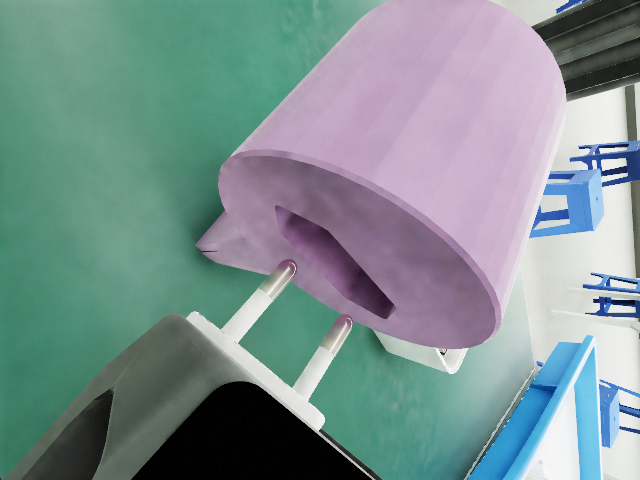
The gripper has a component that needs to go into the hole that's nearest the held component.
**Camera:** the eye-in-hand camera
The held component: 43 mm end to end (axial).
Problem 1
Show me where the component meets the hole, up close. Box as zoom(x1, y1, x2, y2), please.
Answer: zoom(180, 150, 450, 420)
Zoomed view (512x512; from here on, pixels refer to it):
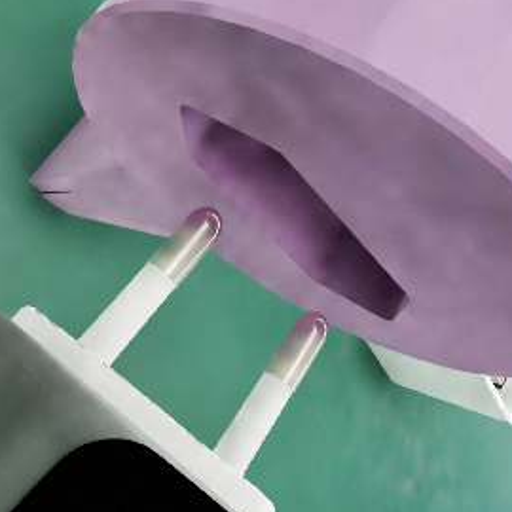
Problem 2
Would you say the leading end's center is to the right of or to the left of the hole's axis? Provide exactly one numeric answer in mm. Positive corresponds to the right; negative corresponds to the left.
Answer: -0.5
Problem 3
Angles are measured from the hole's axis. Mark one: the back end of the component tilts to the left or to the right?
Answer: left
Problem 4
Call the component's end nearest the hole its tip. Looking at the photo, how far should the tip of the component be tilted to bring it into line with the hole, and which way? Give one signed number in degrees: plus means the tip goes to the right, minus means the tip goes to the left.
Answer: -5°
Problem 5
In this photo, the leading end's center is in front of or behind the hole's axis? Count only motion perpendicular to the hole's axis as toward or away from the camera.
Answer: behind
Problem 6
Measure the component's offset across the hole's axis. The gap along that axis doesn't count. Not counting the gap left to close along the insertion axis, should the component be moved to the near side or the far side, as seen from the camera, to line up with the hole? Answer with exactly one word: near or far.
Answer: near
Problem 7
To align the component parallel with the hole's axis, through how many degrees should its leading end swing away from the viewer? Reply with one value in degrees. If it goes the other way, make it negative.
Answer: -2
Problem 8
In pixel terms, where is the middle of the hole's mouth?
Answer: (299, 227)
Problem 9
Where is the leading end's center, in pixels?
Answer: (270, 264)
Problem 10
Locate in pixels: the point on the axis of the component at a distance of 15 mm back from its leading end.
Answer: (186, 378)
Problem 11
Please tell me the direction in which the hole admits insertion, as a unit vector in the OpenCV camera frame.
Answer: [0.51, -0.76, 0.40]
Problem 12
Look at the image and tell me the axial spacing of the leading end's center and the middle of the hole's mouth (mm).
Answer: 2.4 mm
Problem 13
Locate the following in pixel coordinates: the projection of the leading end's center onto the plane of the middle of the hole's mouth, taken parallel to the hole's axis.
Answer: (280, 247)
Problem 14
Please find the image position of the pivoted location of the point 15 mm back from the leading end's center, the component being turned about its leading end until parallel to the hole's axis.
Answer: (196, 386)
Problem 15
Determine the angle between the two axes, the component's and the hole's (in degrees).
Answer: 5 degrees
